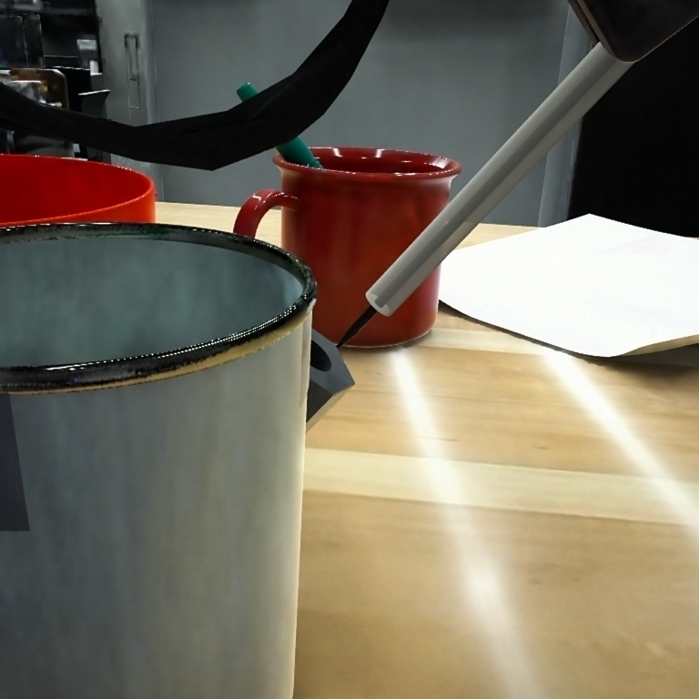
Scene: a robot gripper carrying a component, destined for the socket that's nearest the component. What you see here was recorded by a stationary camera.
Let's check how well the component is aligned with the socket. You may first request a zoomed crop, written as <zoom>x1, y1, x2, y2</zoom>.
<zoom>270, 270, 430, 430</zoom>
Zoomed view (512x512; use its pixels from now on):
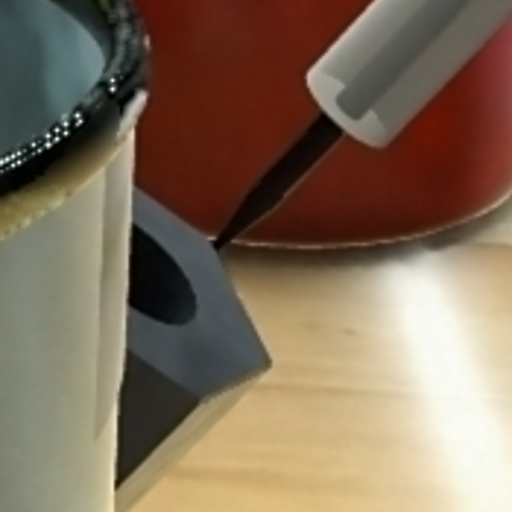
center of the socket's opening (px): (135, 266)
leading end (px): (215, 248)
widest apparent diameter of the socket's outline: 158 px
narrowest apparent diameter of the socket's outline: 67 px
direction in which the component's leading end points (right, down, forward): [-0.64, 0.66, 0.39]
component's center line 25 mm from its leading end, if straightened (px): (425, 25)
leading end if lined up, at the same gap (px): (178, 219)
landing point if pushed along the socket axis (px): (172, 293)
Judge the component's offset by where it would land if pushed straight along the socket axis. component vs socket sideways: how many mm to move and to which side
3.6 mm, left
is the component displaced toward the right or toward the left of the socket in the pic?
toward the right
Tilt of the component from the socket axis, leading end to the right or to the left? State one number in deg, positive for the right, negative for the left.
0
